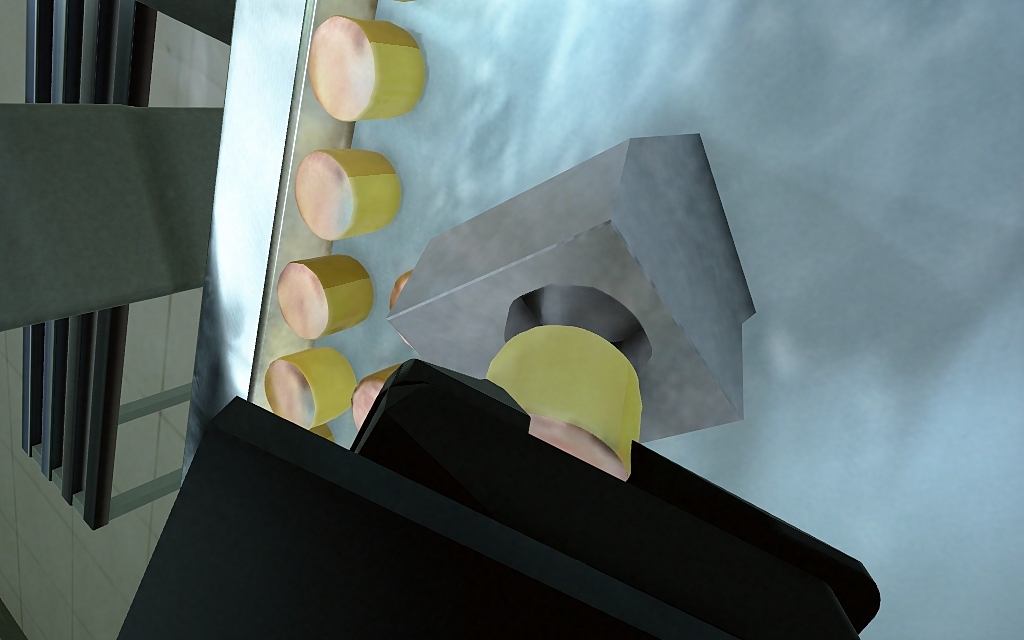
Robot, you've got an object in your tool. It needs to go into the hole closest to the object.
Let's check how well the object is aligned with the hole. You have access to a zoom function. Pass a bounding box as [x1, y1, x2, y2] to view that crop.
[450, 210, 690, 450]
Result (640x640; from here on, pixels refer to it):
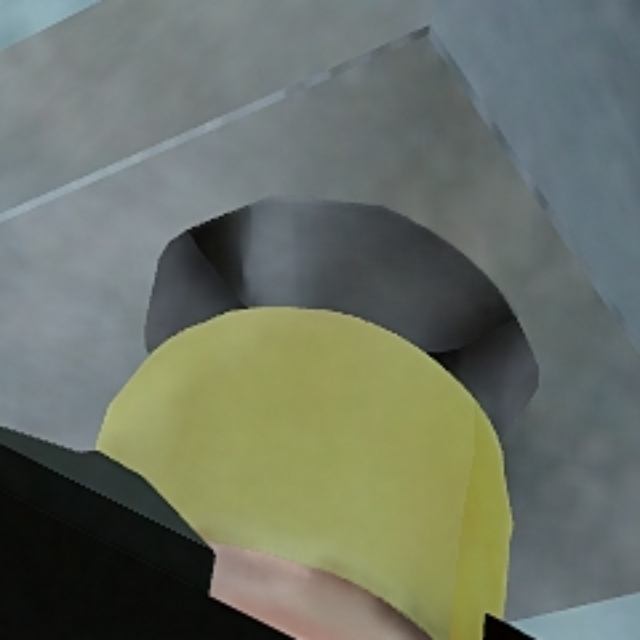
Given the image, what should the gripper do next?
It's lined up and straight, so push it straight in.
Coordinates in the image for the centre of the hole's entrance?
[336, 347]
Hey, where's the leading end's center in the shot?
[316, 426]
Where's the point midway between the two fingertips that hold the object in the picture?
[242, 578]
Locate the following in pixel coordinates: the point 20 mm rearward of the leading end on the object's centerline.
[277, 583]
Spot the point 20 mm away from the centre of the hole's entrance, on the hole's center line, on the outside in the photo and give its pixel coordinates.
[301, 492]
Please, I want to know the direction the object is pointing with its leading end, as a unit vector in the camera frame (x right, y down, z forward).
[0.24, -0.65, 0.73]
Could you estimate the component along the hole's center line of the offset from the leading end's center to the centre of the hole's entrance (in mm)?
10.9 mm
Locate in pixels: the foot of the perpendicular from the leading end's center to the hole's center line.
[317, 423]
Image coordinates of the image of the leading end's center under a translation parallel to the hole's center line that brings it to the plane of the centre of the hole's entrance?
[334, 350]
